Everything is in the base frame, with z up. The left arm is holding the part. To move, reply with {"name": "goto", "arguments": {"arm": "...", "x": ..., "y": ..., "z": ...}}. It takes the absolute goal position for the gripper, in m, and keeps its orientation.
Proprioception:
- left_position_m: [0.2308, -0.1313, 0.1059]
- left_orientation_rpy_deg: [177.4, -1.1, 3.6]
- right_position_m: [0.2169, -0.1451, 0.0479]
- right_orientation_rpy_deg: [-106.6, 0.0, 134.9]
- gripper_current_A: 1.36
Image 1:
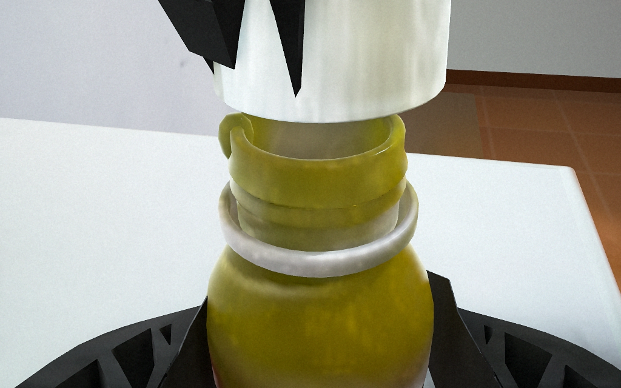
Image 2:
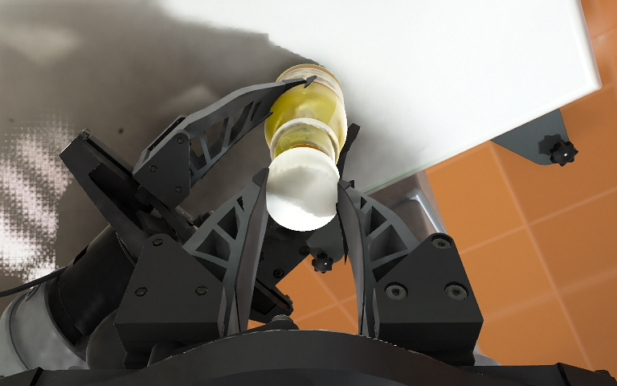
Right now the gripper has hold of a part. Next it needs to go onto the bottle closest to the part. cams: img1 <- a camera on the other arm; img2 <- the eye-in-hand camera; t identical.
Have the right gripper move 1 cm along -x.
{"name": "goto", "arguments": {"arm": "right", "x": 0.2069, "y": -0.1451, "z": 0.0479}}
